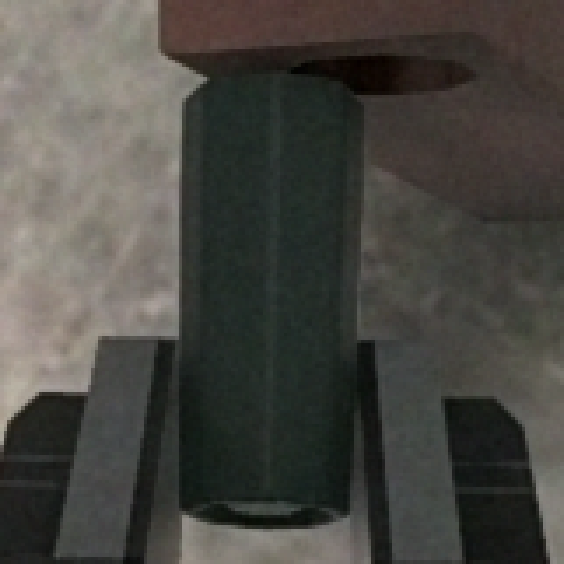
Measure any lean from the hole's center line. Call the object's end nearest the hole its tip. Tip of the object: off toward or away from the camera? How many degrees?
Away, 9°
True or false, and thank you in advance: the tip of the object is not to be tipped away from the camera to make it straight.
True
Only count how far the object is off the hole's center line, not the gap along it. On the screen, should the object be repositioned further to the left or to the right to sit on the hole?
It should be repositioned further to the right.
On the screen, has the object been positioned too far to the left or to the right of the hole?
It has been positioned too far to the left.
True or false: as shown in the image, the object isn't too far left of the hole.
False
